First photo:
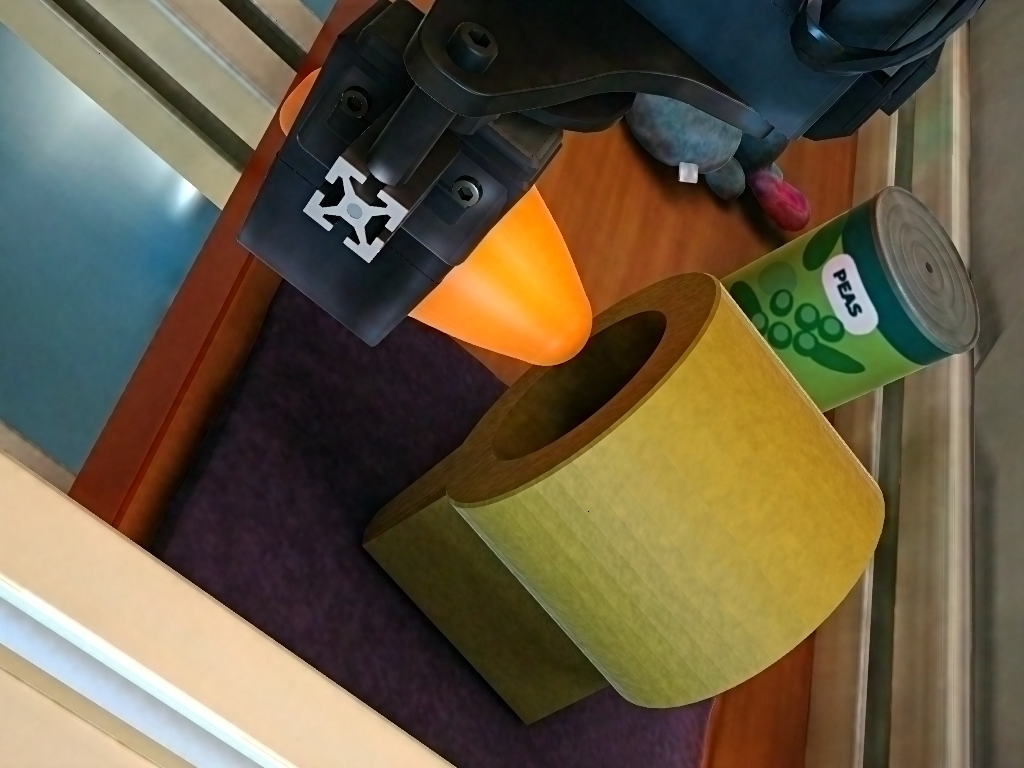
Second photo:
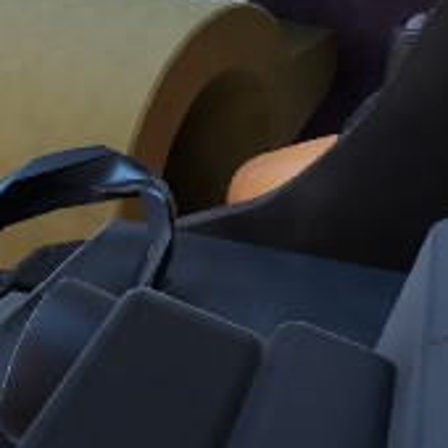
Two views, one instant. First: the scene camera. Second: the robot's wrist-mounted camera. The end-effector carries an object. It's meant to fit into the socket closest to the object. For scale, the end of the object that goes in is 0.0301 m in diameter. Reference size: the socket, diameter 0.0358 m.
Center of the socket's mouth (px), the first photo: (577, 383)

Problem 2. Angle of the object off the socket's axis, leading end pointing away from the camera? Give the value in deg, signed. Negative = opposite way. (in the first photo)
-1.4
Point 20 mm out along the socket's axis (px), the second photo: (332, 209)
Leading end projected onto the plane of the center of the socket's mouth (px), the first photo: (597, 372)
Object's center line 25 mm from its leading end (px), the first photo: (463, 244)

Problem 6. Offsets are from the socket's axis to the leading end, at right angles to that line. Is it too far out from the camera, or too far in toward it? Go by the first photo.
Too far in toward the camera, 2.5 mm.
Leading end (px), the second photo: (230, 193)
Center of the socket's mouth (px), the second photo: (217, 177)
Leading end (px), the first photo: (579, 350)
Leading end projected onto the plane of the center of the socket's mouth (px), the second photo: (203, 185)
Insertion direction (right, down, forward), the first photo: [0.63, 0.74, 0.25]
